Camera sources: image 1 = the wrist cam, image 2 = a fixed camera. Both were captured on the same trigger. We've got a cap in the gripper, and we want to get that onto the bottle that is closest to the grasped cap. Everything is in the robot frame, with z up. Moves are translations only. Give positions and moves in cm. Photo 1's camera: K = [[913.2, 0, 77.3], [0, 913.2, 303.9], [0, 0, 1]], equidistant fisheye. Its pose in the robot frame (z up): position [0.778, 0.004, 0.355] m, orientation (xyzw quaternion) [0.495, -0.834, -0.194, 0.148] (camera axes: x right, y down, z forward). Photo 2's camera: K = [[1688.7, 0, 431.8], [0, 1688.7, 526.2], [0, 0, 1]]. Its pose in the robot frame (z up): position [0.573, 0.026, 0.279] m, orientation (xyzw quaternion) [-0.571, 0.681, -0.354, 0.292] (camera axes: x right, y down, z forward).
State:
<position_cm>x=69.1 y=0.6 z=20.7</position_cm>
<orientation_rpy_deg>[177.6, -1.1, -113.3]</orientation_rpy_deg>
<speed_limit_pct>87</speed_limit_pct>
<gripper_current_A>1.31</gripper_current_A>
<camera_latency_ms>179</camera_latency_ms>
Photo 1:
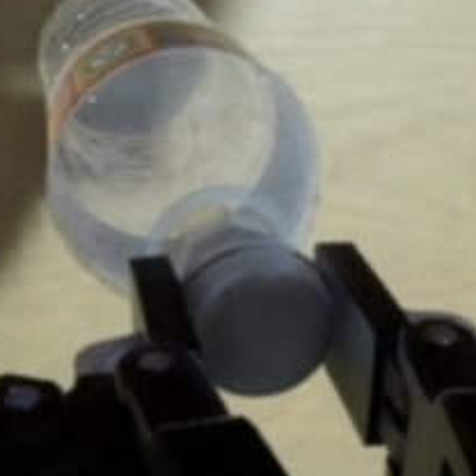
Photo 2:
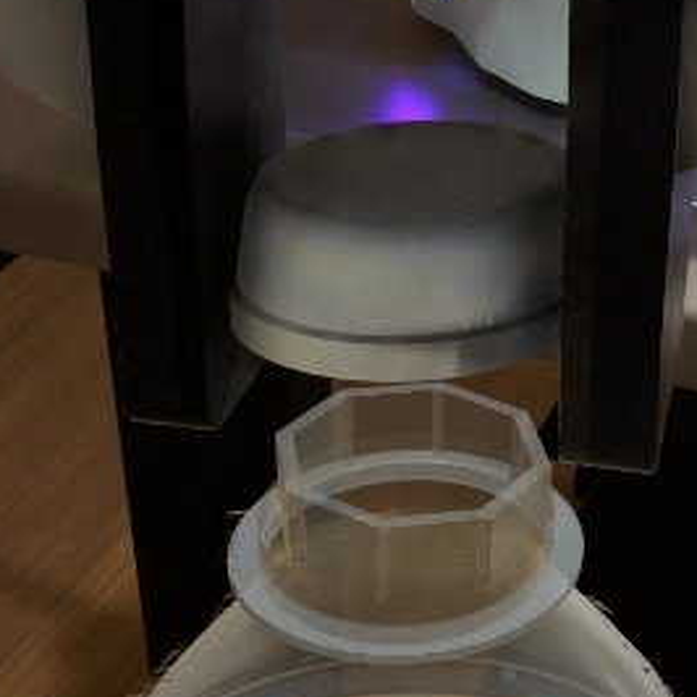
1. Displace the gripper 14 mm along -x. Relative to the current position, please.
x=-1.4 y=0.0 z=0.0

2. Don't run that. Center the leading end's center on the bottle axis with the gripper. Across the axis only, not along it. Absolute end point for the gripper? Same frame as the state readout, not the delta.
x=69.2 y=0.6 z=20.7
